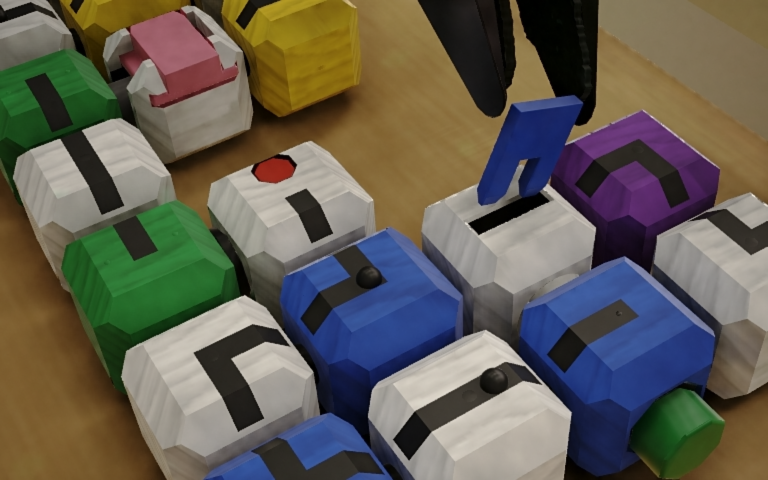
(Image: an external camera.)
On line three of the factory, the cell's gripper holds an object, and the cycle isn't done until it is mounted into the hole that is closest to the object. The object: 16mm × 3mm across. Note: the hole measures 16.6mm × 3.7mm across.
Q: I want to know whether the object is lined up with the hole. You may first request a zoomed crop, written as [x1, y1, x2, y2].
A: [400, 90, 600, 290]
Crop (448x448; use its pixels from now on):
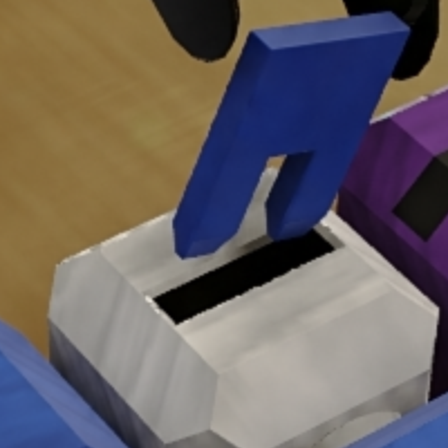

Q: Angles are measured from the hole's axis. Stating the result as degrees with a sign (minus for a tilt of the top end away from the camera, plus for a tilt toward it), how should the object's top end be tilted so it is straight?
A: +9°

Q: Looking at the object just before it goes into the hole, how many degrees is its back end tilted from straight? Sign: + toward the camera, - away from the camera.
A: -9°
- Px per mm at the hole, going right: 11.6

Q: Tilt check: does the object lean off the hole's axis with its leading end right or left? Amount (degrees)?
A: Left, 18°

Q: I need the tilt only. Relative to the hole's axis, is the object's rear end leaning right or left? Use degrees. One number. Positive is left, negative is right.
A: -18

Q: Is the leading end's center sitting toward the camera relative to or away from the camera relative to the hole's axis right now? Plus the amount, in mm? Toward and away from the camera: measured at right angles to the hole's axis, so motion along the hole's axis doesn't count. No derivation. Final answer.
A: Toward, 0.4 mm

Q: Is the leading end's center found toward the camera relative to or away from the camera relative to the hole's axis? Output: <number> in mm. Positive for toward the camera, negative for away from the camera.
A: 0.4
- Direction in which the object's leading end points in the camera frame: [-0.27, 0.75, 0.60]
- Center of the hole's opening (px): (244, 269)

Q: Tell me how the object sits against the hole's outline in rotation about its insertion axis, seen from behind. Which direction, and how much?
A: Counterclockwise, 2 degrees
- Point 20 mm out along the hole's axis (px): (252, 90)
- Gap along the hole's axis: 3.2 mm
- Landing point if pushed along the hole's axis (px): (238, 272)
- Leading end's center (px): (239, 244)
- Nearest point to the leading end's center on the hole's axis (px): (246, 242)
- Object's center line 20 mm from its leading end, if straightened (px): (246, 61)
